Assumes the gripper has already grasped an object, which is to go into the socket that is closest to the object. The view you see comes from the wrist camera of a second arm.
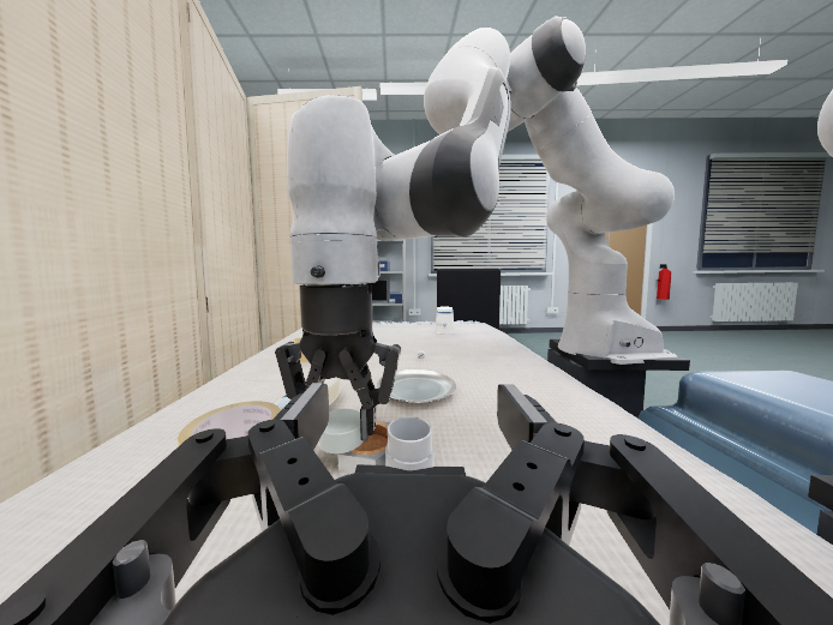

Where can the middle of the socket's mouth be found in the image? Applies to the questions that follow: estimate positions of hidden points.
x=368, y=436

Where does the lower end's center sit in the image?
x=341, y=438

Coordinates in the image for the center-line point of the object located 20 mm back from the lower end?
x=341, y=421

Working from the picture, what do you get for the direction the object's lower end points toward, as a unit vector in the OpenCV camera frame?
[0.01, 0.99, 0.11]

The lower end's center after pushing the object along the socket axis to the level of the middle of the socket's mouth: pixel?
x=341, y=442

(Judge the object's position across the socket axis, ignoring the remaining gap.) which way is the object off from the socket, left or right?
left

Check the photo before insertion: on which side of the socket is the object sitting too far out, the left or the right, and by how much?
The left, 30 mm

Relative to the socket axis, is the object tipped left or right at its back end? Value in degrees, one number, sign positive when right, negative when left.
0

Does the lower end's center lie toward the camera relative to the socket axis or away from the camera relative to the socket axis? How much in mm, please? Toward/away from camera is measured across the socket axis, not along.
Hard to tell from this view: probably between 13 mm toward and 3 mm toward. I'd look again from closer, or from another side.
